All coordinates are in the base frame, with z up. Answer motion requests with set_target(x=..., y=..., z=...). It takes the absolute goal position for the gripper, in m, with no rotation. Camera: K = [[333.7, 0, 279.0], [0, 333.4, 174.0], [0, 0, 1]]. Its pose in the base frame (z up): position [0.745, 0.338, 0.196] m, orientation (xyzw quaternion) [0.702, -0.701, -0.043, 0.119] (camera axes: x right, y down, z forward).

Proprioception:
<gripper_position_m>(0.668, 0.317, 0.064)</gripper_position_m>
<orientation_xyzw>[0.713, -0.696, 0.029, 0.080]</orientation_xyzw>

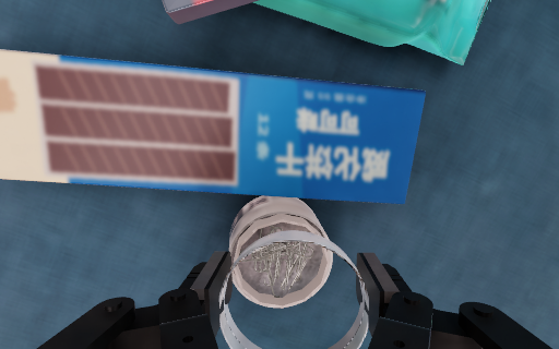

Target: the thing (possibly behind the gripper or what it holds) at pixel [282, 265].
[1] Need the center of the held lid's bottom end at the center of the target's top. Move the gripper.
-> set_target(x=0.664, y=0.318, z=0.031)
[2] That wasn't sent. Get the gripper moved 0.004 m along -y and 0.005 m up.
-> set_target(x=0.668, y=0.313, z=0.069)
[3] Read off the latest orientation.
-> [0.713, -0.696, 0.029, 0.080]
